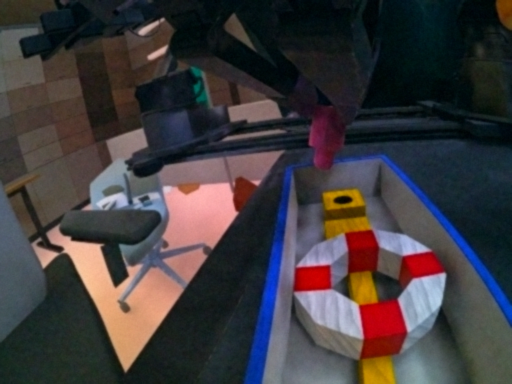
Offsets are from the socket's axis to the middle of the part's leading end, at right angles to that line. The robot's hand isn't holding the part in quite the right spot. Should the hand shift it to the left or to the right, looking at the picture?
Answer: It should shift it to the right.
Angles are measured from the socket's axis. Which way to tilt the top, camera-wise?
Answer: Toward the camera.
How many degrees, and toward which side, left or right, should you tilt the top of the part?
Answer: 15 degrees, left
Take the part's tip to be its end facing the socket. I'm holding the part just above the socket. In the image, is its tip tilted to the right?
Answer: No
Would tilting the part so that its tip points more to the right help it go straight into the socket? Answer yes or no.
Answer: yes
